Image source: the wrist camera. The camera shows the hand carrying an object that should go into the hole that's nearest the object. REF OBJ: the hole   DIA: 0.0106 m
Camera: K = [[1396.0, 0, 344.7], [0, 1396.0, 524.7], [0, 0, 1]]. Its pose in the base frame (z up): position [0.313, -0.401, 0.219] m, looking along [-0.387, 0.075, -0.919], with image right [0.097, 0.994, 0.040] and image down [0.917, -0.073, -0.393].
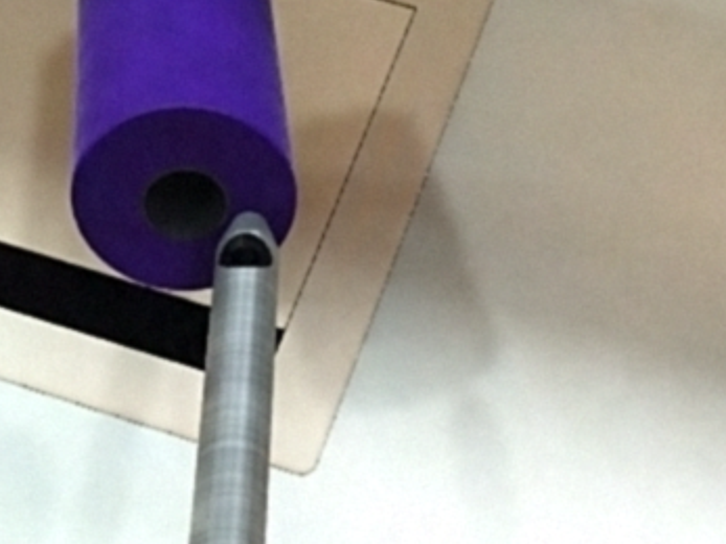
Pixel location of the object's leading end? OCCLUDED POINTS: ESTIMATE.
(249, 225)
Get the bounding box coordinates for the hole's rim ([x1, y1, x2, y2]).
[144, 170, 225, 237]
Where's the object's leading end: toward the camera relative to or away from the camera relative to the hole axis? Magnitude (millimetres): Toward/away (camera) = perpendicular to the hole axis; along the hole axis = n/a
0 mm
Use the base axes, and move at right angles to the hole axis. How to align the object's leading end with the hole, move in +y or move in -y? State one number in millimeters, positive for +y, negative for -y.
-8
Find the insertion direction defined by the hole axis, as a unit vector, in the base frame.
[-0.95, 0.00, -0.30]
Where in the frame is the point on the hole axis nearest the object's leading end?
(186, 230)
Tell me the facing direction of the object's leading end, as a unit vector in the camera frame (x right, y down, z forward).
[0.00, -0.76, 0.65]
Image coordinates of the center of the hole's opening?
(185, 204)
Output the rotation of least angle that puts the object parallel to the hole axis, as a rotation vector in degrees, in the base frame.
[-2, 0, 6]
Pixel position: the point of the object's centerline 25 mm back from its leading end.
(240, 358)
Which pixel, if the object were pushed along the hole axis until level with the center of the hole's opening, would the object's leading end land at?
(247, 199)
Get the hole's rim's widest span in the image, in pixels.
82
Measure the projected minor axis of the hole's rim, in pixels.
66
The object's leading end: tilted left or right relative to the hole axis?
Right
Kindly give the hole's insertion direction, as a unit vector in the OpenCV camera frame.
[-0.10, -0.75, 0.65]
